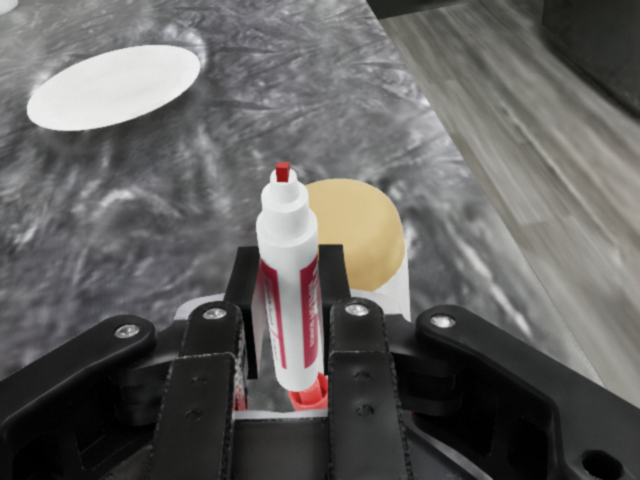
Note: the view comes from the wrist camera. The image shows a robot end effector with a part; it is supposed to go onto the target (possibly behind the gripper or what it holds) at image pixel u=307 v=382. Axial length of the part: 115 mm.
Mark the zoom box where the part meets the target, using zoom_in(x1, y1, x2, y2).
zoom_in(220, 290, 360, 430)
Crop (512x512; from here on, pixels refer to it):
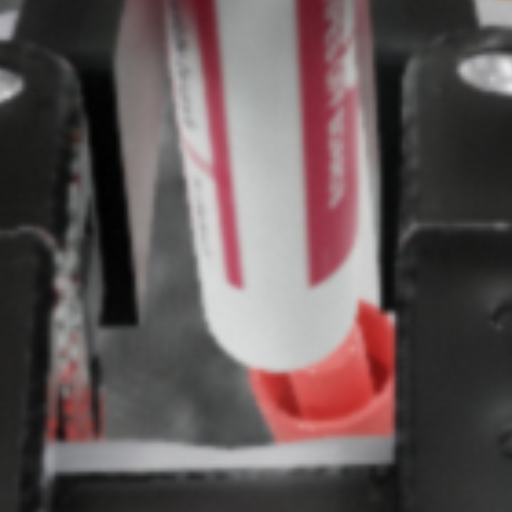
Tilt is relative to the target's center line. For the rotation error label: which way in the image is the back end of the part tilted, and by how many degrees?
Right, 5.4°
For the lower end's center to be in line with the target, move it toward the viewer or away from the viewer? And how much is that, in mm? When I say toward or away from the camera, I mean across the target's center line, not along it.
away, 5.9 mm
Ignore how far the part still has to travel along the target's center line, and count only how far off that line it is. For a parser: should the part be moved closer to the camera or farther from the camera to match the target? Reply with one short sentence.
It should be moved farther from the camera.
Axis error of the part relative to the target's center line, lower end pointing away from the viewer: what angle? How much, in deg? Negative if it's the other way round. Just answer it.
10.8
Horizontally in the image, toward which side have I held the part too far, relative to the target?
The left.
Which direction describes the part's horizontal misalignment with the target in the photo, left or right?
Left
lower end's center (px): [281, 301]
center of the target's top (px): [319, 336]
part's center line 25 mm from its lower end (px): [274, 191]
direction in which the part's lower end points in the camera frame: [0.00, 0.63, 0.78]
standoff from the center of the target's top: 16.9 mm
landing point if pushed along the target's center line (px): [306, 386]
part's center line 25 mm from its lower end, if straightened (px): [240, 159]
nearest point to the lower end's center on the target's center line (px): [296, 251]
